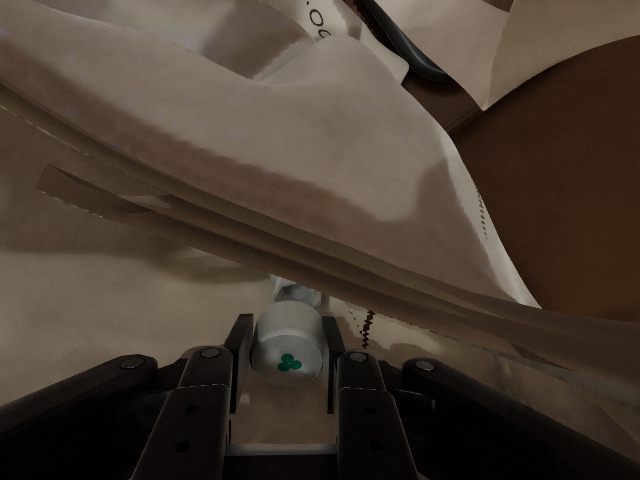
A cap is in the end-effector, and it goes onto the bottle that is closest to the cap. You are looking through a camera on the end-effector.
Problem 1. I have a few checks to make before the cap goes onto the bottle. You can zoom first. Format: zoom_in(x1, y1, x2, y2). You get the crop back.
zoom_in(200, 230, 360, 390)
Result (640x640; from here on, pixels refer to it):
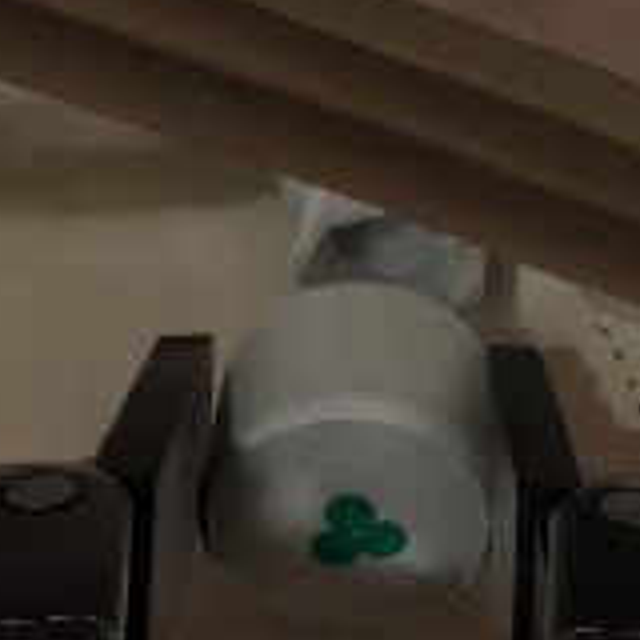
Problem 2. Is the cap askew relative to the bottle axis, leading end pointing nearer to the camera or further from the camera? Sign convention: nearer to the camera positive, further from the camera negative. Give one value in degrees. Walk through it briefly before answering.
If it were straight, the cap would be seen about 44° from end-on
It's seen about 42° from end-on
Its rear end leans 44 - 42 = 2° nearer to the camera, so its leading end points further from the camera
So: -2
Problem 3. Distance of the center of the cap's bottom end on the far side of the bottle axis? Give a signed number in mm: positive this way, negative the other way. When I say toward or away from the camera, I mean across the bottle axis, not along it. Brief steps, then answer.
Leading end at (360, 392), bottle at (384, 284)
Gap along the axis ≈ 19.3 mm
Pushed straight on, it lands at (379, 283)
Its miss has a component of 1.1 px nearer to the camera
Scale that way ≈ 6.35 px/mm
Offset = 1.1 / 6.35 = 0.2 mm
So: -0.2
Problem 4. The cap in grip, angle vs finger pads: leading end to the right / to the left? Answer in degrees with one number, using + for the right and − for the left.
1
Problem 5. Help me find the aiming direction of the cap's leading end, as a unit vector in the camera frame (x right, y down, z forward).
[-0.03, -0.42, 0.90]
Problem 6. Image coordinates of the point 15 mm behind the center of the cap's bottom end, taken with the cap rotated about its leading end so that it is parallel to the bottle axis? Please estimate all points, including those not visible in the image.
(340, 498)
